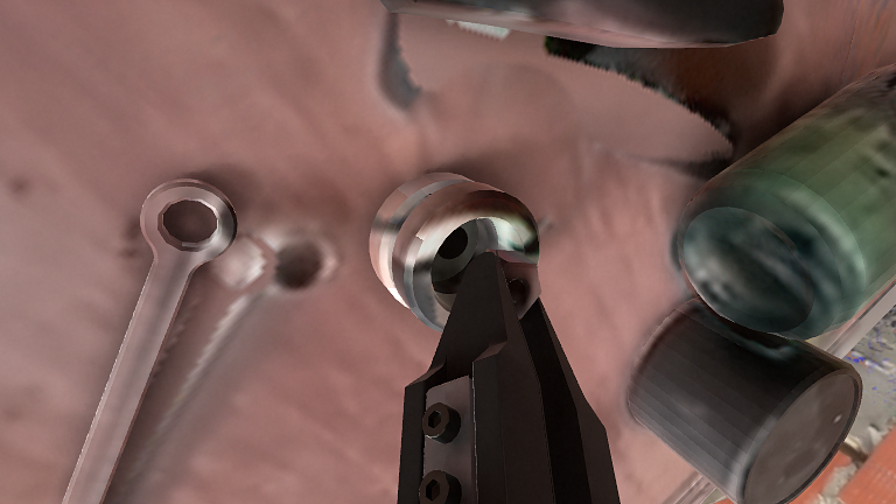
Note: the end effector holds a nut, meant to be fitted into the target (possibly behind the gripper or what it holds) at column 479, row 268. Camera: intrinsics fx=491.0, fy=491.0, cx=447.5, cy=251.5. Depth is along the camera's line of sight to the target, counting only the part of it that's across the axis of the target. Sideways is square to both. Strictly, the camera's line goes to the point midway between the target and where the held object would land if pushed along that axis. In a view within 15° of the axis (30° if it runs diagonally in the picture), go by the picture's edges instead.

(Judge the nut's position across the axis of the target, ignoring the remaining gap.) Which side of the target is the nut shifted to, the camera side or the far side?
The far side, 2 mm.
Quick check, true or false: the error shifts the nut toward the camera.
False
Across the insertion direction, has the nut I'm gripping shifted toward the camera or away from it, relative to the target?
It has shifted away from the camera.
